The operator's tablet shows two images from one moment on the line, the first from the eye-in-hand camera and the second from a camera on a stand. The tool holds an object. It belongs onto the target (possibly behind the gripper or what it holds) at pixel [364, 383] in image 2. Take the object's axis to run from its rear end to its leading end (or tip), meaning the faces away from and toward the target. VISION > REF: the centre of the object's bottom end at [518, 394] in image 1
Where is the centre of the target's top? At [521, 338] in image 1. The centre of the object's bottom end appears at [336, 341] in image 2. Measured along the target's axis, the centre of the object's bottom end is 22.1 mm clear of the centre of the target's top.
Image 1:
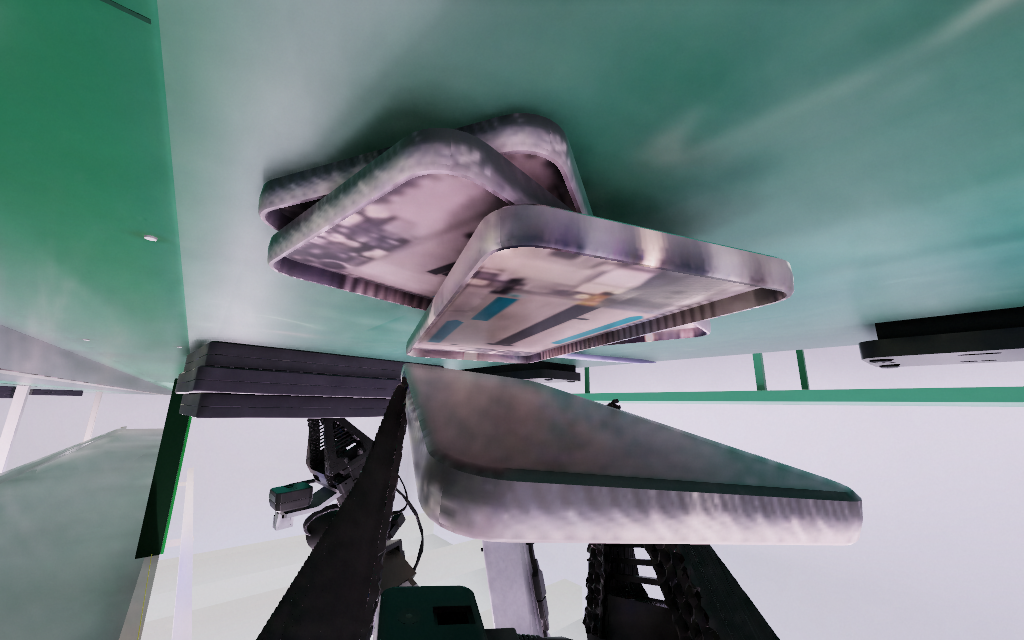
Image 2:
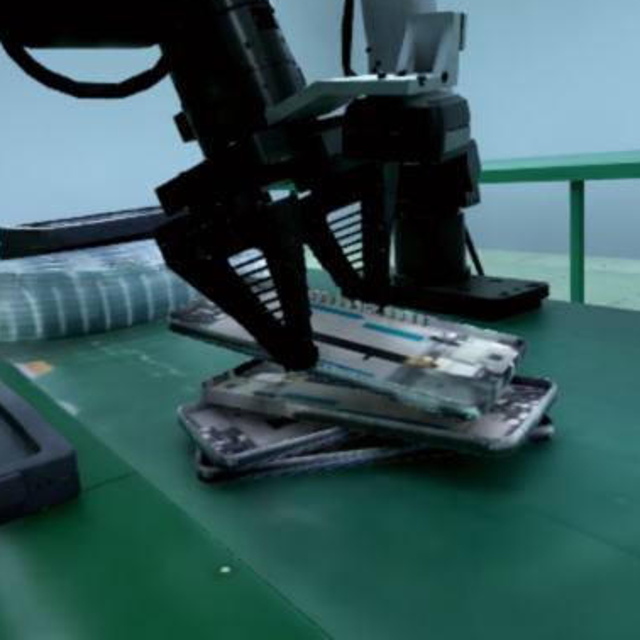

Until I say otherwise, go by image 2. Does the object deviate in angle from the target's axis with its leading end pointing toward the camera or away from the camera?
Away
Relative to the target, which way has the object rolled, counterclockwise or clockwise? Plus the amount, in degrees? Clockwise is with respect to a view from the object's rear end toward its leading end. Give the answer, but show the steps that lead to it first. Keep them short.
Across its leading end, its midline runs from [207, 306] to [506, 387]
Matched to the target, that would run from [210, 305] to [504, 390]
So it's rolled about 2° counterclockwise
Final answer: Counterclockwise, 2°
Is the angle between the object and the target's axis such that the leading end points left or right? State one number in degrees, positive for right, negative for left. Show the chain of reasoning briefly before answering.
Leading end at [336, 341]
10 mm back along its center line: [337, 323]
If it were straight, that would be at [335, 322]
The difference has a component of 2.1 px right
At about 2.03 px/mm, that's 2.1 / 2.03 = 1.0 mm
Its rear end leans asin(1.0 / 10) = 6° that way, so its leading end points left
Final answer: -6
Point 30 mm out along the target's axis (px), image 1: [520, 416]
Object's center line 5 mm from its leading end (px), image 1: [516, 408]
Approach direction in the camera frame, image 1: [0.02, -0.97, 0.23]
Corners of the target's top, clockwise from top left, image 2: [191, 387], [276, 347], [562, 379], [509, 442]
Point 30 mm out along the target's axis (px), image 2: [360, 325]
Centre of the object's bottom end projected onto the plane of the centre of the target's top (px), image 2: [340, 384]
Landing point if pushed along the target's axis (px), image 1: [519, 332]
